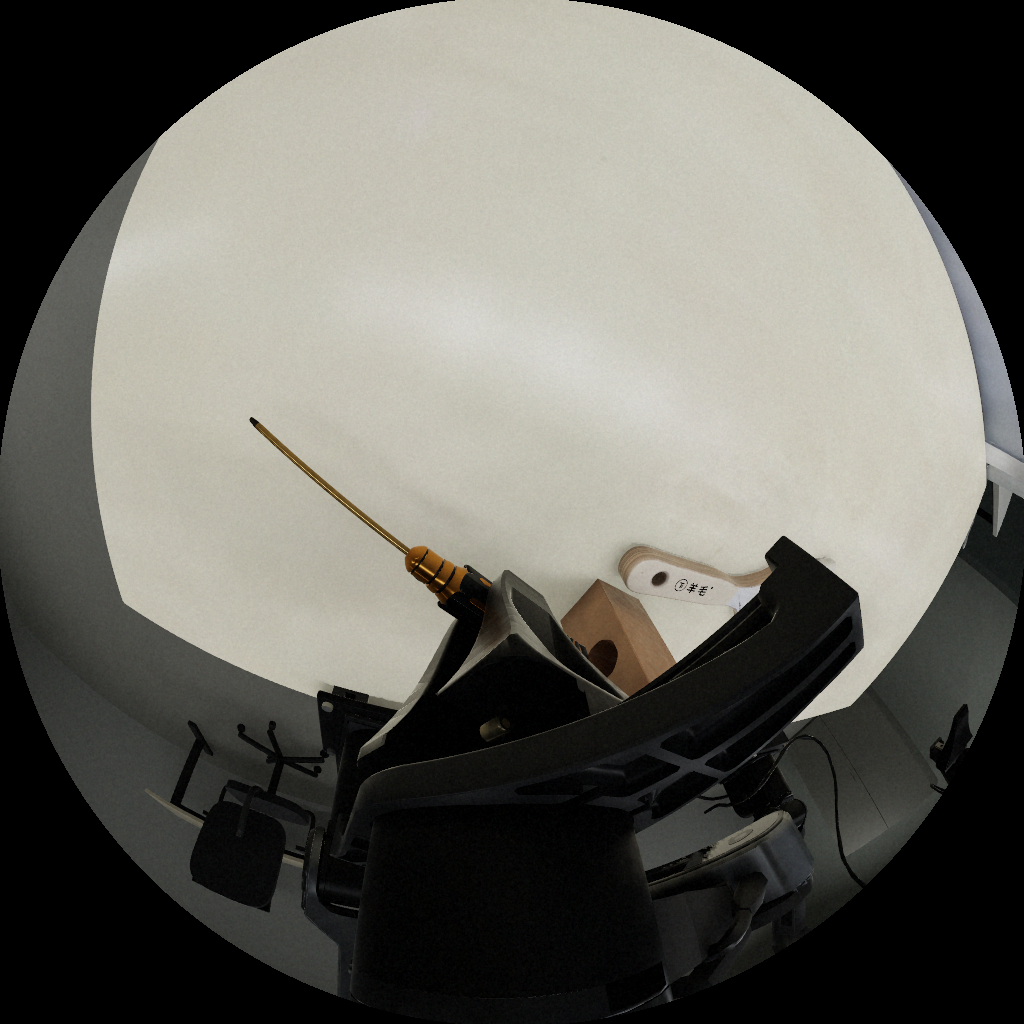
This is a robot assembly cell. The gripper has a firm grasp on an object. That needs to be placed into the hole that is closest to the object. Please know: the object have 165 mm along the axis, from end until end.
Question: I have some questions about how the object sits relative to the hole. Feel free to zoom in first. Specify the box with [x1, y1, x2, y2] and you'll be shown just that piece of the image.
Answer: [360, 500, 690, 830]
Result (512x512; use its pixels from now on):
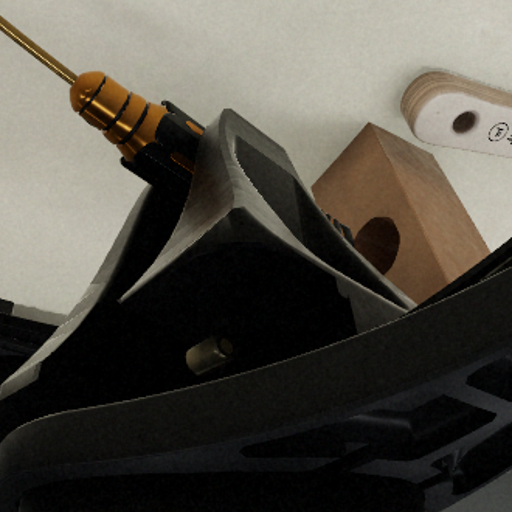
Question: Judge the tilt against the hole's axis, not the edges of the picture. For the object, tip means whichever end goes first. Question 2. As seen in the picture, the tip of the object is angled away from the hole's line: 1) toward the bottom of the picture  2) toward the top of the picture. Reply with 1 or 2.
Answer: 1
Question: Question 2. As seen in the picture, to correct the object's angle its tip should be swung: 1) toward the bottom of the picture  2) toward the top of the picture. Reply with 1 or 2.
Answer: 2
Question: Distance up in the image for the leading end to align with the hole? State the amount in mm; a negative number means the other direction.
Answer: 6.3
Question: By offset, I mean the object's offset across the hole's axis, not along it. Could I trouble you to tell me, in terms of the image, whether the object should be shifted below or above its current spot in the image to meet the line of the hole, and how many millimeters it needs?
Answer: Above, 6.3 mm
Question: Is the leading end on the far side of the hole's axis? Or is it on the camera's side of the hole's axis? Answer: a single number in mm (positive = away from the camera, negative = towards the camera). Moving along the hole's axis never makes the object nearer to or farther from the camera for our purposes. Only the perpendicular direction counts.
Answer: -15.7
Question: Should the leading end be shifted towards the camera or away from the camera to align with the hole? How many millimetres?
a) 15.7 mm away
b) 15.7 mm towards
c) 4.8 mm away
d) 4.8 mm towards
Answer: a
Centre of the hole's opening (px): (373, 249)
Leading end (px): (330, 255)
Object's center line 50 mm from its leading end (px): (194, 167)
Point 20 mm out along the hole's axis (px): (329, 233)
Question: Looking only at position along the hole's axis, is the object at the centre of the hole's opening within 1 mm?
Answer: No
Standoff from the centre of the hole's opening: 28.6 mm
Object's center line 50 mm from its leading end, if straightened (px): (176, 199)
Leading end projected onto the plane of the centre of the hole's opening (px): (397, 276)
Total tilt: 11°
